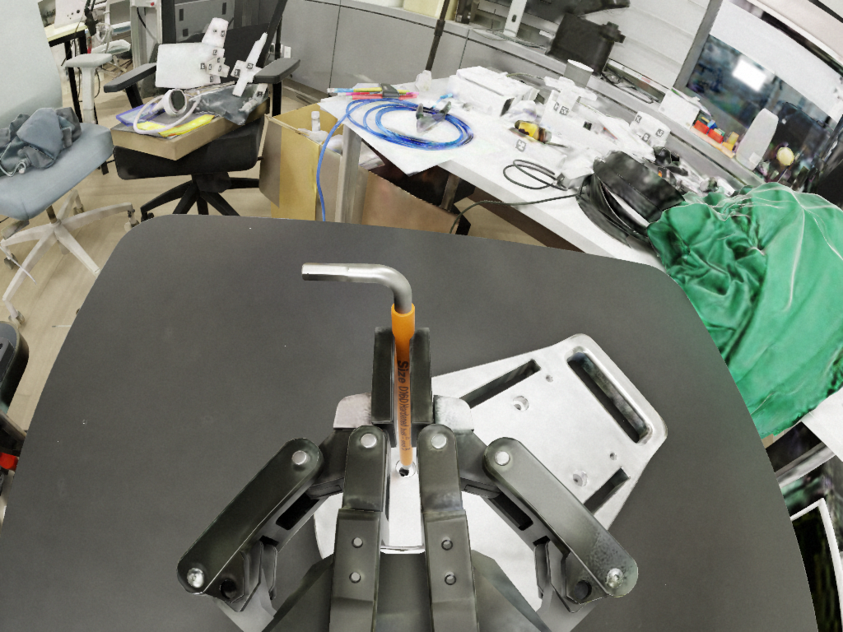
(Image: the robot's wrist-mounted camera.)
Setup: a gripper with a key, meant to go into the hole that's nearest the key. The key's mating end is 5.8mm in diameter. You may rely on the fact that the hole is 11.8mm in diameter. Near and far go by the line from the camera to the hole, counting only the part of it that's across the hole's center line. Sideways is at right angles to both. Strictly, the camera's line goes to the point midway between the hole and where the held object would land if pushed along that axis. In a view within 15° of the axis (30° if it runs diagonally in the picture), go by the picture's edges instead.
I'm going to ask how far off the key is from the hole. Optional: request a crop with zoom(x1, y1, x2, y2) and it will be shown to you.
zoom(360, 410, 460, 510)
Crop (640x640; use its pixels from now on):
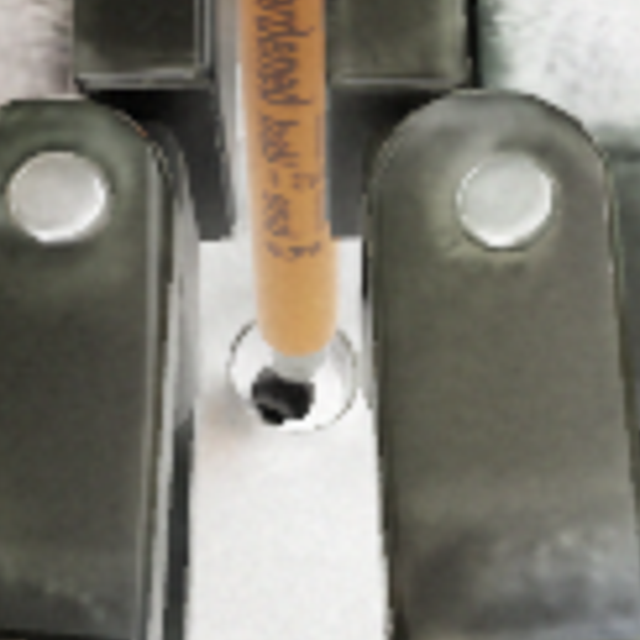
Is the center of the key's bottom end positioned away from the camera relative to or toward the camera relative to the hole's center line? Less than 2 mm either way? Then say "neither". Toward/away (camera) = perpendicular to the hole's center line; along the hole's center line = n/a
neither
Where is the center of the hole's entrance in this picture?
(294, 369)
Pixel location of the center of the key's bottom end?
(298, 362)
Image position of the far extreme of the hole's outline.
(319, 319)
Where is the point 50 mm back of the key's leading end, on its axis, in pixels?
(290, 139)
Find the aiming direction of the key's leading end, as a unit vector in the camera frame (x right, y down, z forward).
[-0.02, 0.67, 0.74]
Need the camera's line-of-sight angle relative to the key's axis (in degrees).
20.9°
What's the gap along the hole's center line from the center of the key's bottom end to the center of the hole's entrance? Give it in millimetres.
1 mm
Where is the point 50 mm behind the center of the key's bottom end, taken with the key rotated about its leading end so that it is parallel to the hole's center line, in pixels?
(403, 147)
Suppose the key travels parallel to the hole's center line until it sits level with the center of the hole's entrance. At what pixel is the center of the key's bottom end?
(296, 366)
